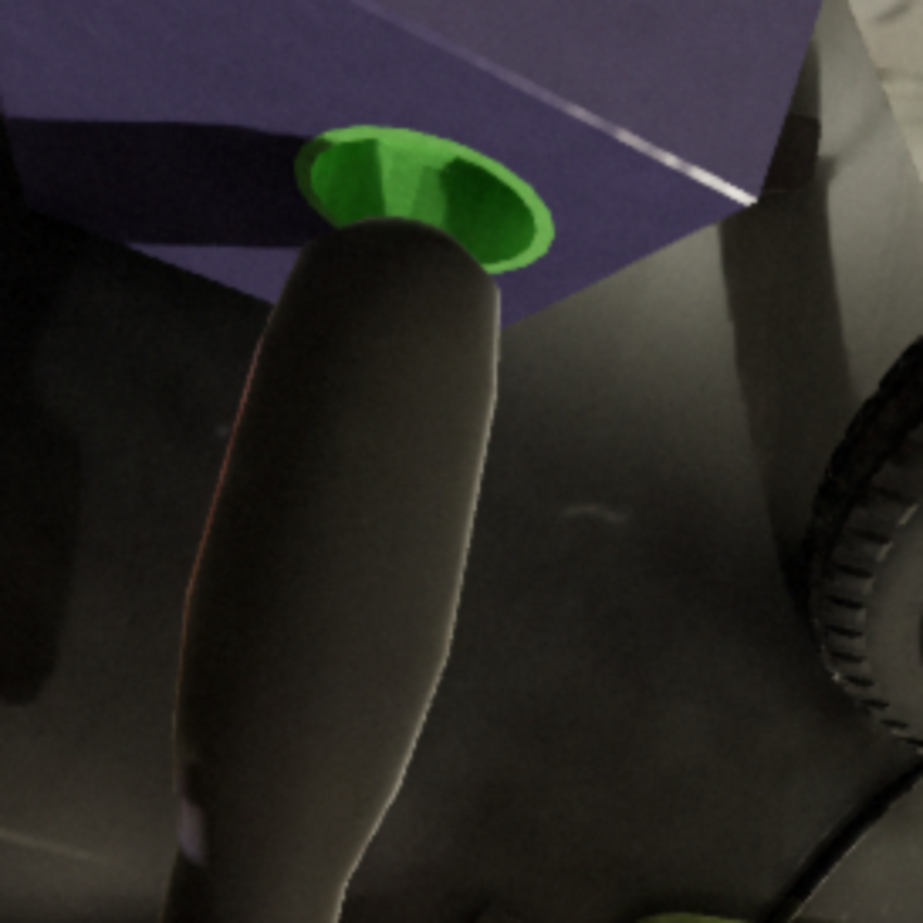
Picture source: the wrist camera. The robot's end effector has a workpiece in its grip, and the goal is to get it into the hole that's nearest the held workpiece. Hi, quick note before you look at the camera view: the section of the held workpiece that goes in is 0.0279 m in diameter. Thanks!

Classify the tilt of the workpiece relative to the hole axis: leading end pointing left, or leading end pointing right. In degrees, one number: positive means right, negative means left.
-1

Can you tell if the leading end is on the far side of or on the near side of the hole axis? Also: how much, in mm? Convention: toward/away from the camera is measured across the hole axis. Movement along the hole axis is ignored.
2.2 mm to the near side

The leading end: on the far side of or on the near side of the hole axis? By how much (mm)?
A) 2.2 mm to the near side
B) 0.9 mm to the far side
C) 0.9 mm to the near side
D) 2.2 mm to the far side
A
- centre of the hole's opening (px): (421, 209)
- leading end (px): (411, 242)
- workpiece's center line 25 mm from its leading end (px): (357, 444)
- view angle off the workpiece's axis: 68°
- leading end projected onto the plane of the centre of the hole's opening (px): (423, 201)
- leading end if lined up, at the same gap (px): (410, 249)
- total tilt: 1°
